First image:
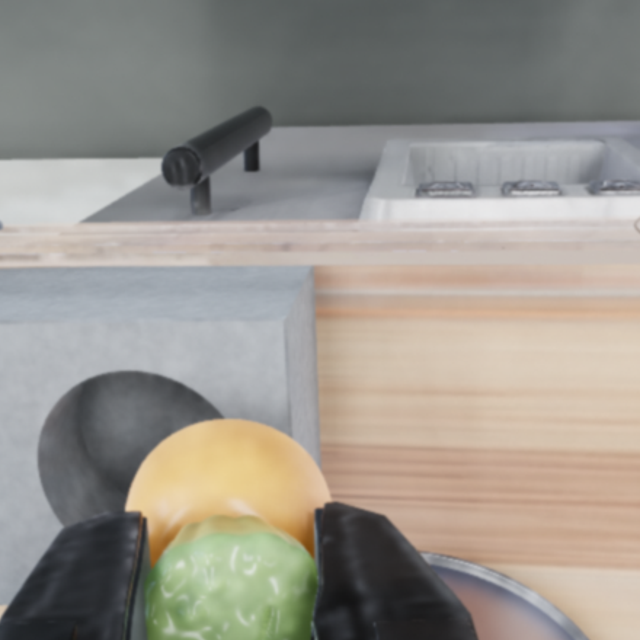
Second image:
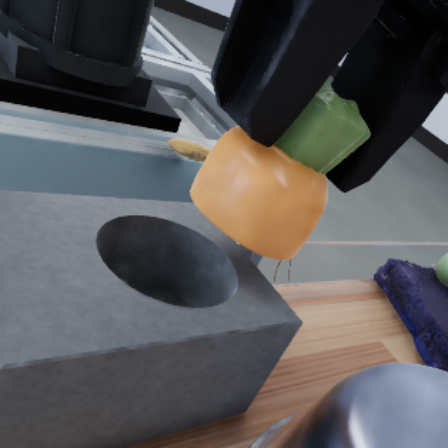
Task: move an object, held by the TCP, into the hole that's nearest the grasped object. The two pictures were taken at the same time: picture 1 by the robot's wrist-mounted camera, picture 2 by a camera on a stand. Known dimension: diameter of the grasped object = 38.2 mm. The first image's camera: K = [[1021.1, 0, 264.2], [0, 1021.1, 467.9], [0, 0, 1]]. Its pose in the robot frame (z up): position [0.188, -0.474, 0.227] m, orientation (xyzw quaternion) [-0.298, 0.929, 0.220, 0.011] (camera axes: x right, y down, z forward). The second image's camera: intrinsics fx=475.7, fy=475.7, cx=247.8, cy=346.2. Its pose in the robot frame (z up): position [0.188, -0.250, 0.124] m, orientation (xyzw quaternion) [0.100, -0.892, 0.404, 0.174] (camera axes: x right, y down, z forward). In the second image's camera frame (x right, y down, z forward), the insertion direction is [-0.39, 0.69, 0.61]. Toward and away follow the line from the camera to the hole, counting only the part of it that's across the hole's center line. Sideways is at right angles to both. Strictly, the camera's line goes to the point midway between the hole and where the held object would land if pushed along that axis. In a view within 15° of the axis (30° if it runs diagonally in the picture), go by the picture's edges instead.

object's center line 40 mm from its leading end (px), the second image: (320, 100)
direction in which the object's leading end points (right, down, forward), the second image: [-0.53, 0.70, 0.48]
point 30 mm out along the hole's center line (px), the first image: (95, 544)
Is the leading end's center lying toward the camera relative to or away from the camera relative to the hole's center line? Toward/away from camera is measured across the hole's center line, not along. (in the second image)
away
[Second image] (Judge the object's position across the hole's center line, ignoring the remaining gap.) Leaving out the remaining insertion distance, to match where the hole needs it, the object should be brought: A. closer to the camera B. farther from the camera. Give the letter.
A
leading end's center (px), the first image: (229, 510)
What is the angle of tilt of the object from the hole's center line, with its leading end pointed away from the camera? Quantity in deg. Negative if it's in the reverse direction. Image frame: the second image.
-7
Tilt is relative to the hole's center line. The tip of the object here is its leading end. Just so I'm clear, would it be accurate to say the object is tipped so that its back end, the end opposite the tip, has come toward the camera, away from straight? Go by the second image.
No
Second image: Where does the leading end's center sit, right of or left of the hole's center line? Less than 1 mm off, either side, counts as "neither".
right
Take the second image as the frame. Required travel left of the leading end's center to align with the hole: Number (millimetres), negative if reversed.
16.1
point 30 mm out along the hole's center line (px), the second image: (203, 165)
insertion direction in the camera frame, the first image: [0.15, -0.40, 0.90]
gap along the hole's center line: 13.5 mm
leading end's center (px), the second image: (242, 223)
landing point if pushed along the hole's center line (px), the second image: (226, 258)
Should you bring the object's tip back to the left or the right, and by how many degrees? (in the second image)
The right, 8°
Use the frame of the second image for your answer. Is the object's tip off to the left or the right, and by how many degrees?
The left, 8°
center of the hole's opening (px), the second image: (170, 258)
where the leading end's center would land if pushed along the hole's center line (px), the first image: (241, 480)
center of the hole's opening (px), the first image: (140, 474)
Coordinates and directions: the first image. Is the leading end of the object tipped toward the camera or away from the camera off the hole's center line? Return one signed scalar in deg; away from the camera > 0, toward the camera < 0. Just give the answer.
6
